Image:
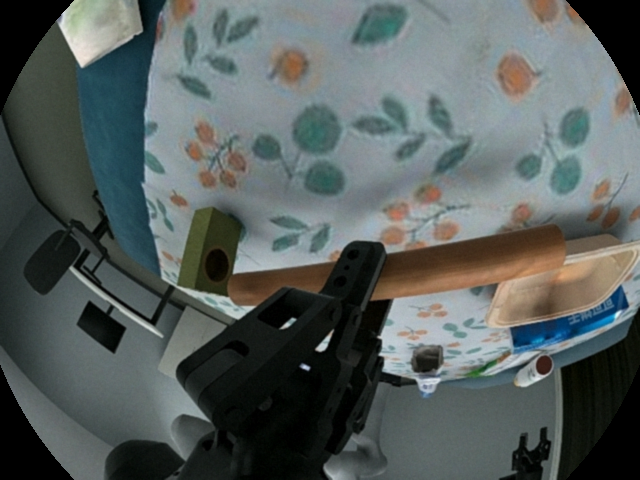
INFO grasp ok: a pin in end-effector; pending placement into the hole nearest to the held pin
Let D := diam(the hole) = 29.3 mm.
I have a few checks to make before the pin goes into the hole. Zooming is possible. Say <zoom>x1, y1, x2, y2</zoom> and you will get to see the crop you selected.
<zoom>150, 190, 340, 380</zoom>
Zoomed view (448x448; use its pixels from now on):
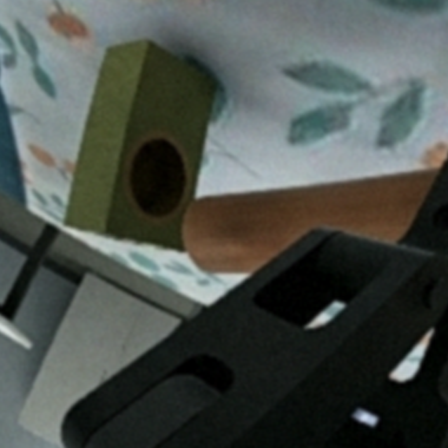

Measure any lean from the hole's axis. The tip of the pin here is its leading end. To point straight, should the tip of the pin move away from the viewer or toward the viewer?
toward

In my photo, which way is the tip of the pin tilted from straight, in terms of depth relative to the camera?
Away from the camera

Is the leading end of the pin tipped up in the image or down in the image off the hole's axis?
Down

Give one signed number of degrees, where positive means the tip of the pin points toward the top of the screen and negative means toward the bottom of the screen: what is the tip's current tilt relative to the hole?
-6.6

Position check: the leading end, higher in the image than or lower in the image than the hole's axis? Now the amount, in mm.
Lower, 18.7 mm

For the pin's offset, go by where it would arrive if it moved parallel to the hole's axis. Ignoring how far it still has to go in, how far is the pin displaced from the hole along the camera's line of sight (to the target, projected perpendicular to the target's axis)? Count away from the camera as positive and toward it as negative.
-3.2 mm

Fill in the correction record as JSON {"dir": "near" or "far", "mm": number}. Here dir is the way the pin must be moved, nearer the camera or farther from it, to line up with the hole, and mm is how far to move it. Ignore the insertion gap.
{"dir": "far", "mm": 3.2}

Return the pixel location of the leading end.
[207, 234]

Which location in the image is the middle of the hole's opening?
[159, 177]

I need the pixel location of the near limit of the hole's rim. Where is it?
[129, 173]

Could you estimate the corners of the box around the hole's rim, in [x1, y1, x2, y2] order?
[130, 138, 185, 217]

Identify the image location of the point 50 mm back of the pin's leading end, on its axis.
[328, 225]

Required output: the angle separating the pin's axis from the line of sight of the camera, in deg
43.4°

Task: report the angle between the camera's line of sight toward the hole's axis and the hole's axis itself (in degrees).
42.8°

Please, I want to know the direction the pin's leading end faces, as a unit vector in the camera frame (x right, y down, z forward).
[-0.89, 0.17, 0.43]
